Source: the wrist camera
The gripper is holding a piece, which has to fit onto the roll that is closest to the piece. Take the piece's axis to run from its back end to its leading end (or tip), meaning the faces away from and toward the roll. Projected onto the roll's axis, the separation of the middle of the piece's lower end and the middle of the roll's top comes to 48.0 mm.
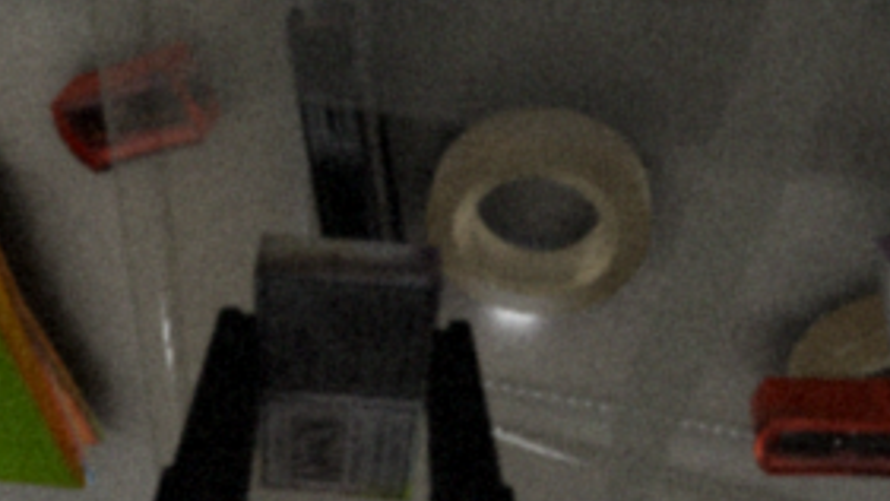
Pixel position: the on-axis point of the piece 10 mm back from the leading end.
(339, 397)
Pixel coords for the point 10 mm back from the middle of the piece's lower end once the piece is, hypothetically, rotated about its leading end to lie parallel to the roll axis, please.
(330, 398)
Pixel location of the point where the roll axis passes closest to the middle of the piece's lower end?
(513, 402)
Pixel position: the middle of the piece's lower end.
(343, 357)
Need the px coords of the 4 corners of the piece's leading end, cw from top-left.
(262, 231), (442, 245), (410, 460), (263, 448)
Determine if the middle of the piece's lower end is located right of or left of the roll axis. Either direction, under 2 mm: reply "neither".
Left
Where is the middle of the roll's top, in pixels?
(534, 234)
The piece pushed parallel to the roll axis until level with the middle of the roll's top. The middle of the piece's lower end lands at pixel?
(393, 199)
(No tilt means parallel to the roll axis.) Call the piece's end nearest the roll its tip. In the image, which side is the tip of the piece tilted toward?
Left
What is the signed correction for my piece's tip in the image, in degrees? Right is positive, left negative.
9°
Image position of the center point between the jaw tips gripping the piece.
(343, 351)
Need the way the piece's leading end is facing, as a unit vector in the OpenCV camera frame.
[0.07, -0.64, 0.77]
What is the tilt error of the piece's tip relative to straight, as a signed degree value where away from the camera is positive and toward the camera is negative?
+4°
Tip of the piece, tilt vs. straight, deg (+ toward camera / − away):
-4°
